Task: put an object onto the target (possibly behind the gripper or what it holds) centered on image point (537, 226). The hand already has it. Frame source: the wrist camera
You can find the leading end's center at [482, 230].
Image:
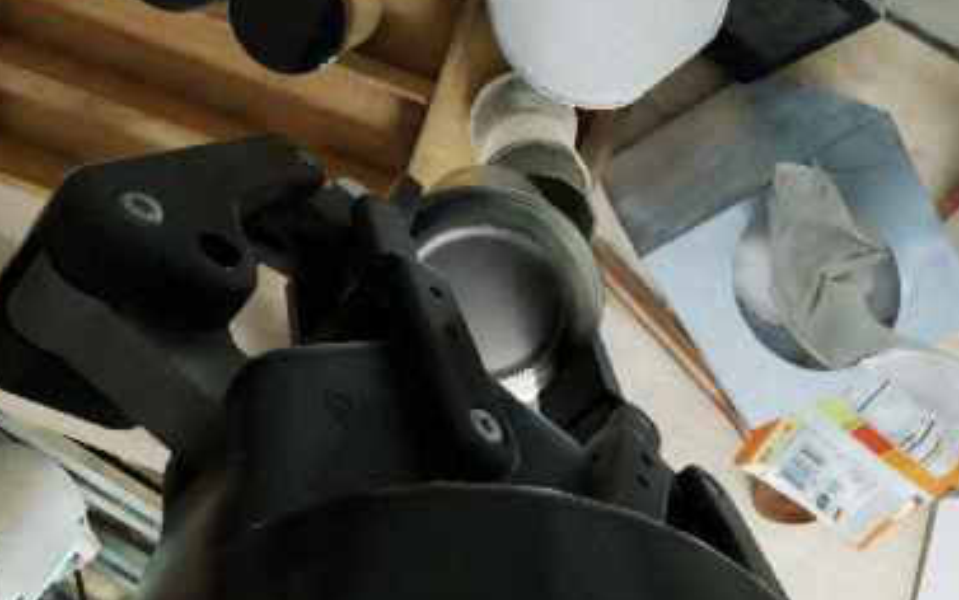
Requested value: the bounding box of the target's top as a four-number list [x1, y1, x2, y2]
[479, 171, 596, 278]
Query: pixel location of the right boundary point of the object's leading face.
[552, 227]
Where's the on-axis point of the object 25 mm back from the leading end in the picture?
[481, 257]
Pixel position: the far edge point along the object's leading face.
[486, 294]
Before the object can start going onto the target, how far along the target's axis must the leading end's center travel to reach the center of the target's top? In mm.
6.9 mm
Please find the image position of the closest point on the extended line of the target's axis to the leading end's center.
[539, 234]
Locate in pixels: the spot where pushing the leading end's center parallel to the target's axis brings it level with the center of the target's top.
[482, 223]
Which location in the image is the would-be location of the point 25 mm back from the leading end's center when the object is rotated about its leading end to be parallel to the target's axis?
[480, 262]
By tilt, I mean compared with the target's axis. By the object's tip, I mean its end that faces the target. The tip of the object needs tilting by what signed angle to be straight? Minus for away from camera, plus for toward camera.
+4°
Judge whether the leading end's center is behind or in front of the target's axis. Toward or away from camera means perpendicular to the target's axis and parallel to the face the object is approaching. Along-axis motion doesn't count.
In front
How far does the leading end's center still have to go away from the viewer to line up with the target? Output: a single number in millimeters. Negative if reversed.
2.4
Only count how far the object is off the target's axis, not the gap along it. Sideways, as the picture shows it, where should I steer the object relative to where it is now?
Further right
